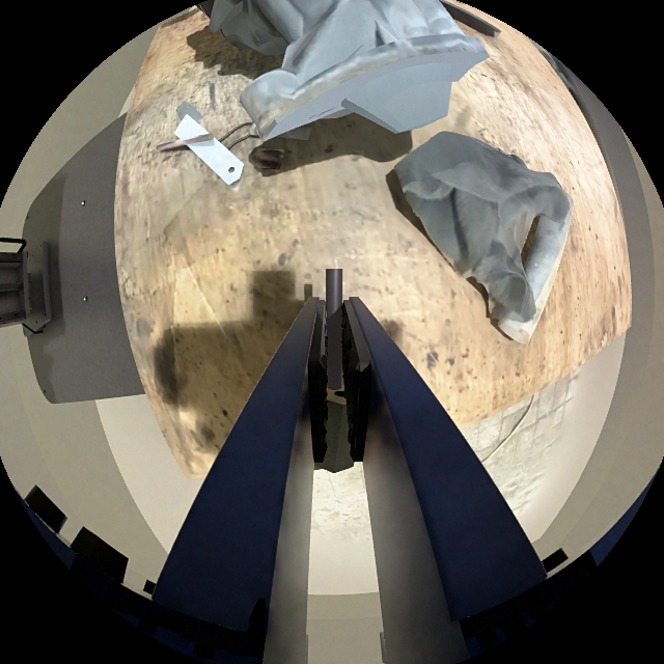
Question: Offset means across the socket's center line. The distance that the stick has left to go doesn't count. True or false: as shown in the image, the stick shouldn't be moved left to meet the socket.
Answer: True
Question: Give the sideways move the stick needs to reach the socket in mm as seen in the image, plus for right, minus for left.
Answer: +3.2 mm
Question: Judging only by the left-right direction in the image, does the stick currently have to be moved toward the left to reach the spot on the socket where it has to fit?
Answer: No
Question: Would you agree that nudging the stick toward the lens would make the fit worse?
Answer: Yes
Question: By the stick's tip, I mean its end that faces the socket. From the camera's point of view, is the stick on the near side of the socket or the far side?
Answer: The near side.
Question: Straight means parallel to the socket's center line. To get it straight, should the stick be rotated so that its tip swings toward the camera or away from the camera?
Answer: Toward the camera
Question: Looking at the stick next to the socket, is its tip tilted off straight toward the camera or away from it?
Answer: Its tip is tilted off away from the camera.
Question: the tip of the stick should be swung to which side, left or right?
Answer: left
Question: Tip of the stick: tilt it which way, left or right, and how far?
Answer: 6° to the left
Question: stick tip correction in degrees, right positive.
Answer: -6
